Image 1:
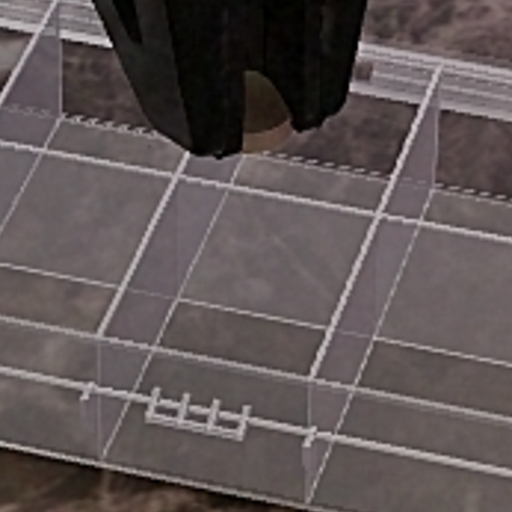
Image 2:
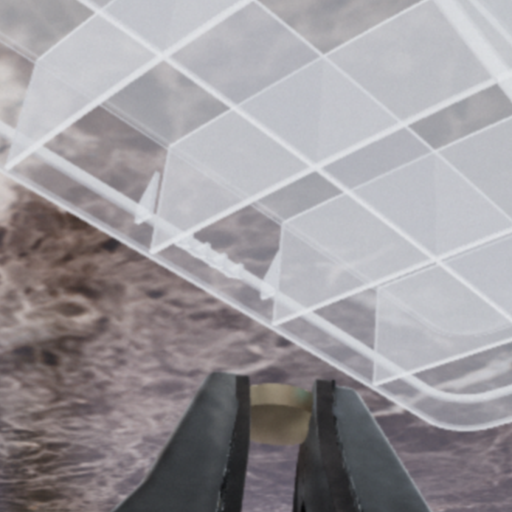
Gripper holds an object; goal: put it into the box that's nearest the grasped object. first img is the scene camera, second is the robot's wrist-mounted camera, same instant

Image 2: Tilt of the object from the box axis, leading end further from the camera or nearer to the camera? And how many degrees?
further, 1 degree
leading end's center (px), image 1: (242, 132)
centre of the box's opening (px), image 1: (241, 275)
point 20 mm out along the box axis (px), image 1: (243, 139)
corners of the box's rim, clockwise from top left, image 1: (179, 178), (375, 216), (307, 378), (102, 337)
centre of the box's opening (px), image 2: (291, 256)
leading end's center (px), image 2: (278, 395)
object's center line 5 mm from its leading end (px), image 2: (275, 430)
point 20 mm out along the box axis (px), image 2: (281, 385)
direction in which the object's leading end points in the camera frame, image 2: [0.06, -0.90, 0.43]
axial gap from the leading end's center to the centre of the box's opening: 21.3 mm
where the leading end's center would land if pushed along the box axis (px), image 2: (289, 256)
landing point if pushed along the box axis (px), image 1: (239, 276)
